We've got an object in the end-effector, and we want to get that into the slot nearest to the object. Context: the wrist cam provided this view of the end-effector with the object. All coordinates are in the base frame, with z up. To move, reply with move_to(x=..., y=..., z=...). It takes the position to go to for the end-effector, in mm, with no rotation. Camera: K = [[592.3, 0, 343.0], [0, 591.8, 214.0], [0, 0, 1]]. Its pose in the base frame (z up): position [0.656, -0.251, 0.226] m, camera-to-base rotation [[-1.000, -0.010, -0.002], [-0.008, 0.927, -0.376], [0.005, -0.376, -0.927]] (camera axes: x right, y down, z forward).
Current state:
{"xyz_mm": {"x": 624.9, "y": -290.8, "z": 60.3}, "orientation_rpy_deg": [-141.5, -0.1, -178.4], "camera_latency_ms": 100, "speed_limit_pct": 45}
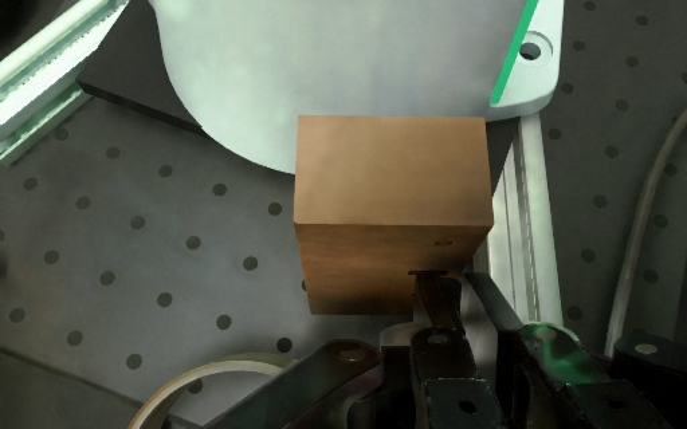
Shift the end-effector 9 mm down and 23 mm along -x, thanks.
move_to(x=601.9, y=-290.8, z=51.3)
